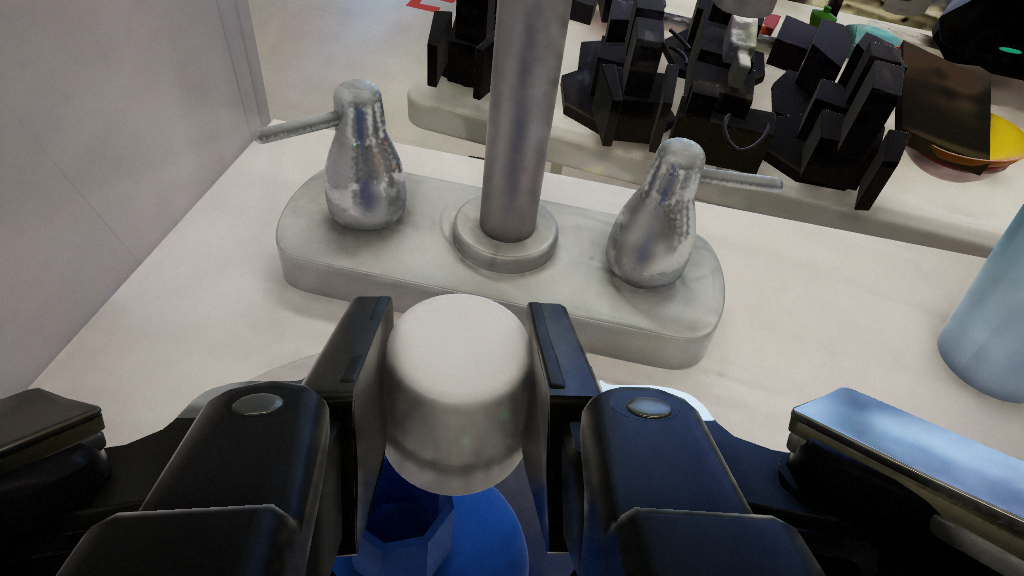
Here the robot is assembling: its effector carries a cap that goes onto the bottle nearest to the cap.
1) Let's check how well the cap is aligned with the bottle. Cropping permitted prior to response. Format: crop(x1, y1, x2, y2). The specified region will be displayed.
crop(300, 176, 700, 576)
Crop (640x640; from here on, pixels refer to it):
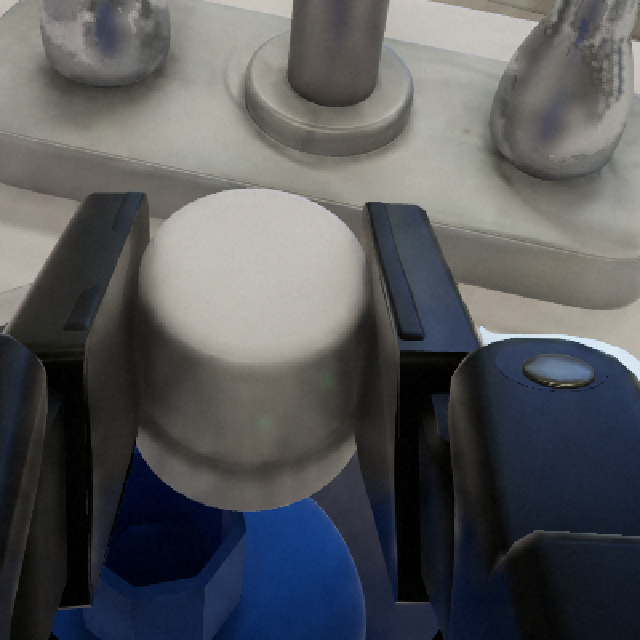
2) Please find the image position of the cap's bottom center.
[248, 401]
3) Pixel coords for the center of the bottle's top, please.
[157, 512]
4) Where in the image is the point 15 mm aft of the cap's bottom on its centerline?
[253, 319]
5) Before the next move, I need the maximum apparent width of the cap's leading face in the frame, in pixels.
237
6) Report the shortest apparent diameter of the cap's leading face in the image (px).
206
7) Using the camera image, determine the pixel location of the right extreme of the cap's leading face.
[365, 398]
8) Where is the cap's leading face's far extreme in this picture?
[245, 306]
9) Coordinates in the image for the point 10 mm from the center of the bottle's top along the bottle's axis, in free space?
[155, 468]
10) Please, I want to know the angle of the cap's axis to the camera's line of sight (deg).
32
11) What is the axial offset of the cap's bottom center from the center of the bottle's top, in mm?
14.2
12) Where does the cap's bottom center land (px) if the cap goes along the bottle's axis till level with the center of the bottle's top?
[244, 467]
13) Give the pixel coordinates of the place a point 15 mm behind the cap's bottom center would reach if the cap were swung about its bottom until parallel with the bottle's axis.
[253, 317]
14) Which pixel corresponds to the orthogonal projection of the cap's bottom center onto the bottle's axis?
[153, 447]
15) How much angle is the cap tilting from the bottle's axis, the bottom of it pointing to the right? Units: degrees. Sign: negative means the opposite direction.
0
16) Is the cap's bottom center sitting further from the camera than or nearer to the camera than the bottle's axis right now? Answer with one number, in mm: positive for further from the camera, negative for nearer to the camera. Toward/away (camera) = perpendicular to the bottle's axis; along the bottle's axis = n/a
5.2
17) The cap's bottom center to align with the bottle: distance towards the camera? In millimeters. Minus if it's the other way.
5.2
